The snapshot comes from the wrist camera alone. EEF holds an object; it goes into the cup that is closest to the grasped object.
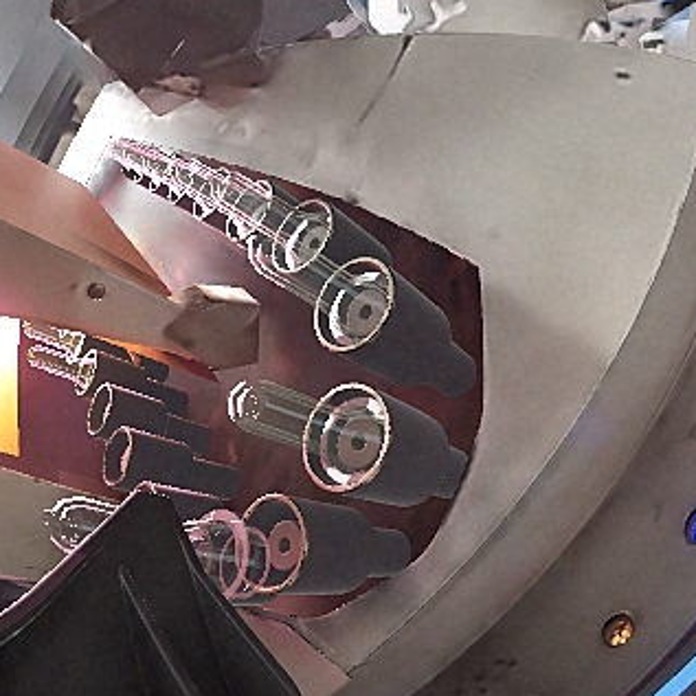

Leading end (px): (243, 562)
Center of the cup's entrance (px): (267, 544)
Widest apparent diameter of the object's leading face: 74 px
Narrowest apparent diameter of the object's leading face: 51 px
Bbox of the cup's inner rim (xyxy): [238, 500, 301, 588]
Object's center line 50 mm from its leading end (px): (110, 534)
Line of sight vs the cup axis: 46°
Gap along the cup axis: 19 mm
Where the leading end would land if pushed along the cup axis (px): (282, 565)
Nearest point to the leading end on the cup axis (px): (229, 539)
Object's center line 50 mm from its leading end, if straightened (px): (106, 546)
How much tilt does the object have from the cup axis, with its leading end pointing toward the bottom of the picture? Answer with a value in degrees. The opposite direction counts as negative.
4
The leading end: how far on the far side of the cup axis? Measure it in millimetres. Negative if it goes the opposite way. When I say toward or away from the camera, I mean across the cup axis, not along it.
-9
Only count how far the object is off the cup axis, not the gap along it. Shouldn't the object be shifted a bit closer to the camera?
No
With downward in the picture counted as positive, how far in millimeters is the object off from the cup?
+7 mm
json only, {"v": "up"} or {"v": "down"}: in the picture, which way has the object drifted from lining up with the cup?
{"v": "down"}
